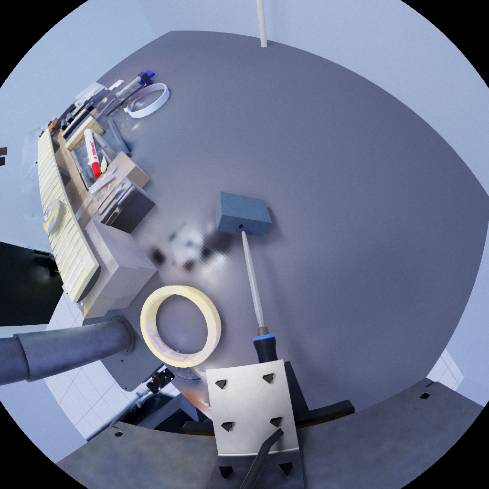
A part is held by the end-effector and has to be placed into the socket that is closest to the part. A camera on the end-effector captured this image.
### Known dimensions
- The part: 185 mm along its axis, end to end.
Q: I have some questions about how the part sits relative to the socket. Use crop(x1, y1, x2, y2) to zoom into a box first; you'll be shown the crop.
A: crop(190, 180, 290, 280)
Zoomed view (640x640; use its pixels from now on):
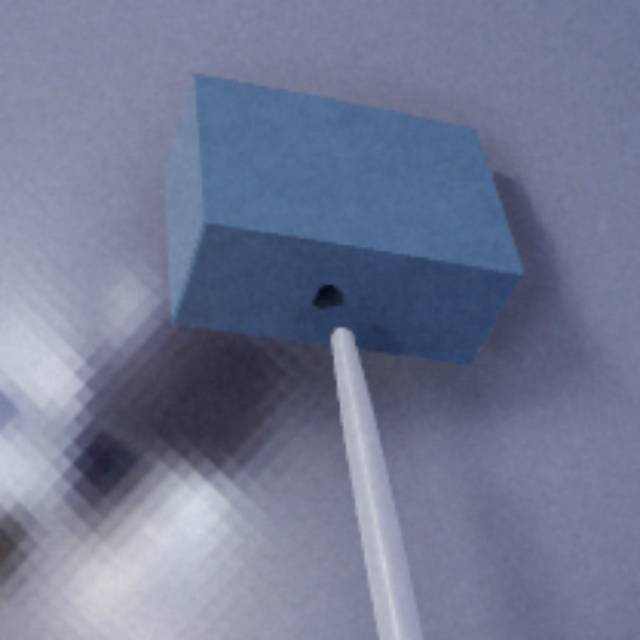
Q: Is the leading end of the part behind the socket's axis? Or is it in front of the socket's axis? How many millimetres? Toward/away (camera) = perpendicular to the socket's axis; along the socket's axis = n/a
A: In front, 1 mm
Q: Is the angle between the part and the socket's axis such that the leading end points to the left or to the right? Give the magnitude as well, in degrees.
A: Left, 1.1°
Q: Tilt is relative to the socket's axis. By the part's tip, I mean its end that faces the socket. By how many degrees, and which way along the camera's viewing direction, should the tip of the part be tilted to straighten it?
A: 11.2° away from the camera
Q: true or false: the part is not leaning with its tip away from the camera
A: true
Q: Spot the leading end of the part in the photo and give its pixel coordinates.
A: (340, 333)
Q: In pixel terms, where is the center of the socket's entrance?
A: (331, 297)
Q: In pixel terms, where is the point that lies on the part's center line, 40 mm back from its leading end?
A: (386, 570)
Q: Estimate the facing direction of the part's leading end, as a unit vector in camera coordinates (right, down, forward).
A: [-0.17, -0.86, 0.48]
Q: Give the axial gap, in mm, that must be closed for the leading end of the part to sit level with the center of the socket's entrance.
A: 9 mm
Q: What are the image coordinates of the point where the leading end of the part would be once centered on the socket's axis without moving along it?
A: (337, 336)
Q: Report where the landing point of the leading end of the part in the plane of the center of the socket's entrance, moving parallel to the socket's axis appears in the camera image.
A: (333, 294)
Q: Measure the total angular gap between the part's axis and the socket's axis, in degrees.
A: 11.3°
